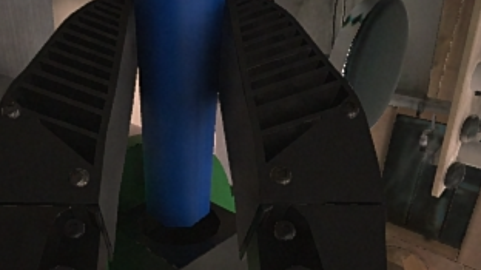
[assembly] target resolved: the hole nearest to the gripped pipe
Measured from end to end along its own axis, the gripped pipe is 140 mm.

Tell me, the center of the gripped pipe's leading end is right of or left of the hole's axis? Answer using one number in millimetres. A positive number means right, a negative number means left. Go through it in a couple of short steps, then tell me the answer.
Leading end at (177, 205), hole at (179, 221)
Gap along the axis ≈ 5.0 mm
Pushed straight in, it lands at (177, 217)
Its miss has a component of 1.4 px left
Scale that way ≈ 2.76 px/mm
Offset = 1.4 / 2.76 = 0.5 mm
So: -0.5
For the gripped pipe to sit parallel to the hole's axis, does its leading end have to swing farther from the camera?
No
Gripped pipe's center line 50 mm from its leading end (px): (178, 83)
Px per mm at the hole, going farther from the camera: 1.5
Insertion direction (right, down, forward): [0.00, 0.91, 0.41]
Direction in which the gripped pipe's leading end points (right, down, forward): [0.01, 0.77, 0.63]
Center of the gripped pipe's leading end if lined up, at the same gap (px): (179, 209)
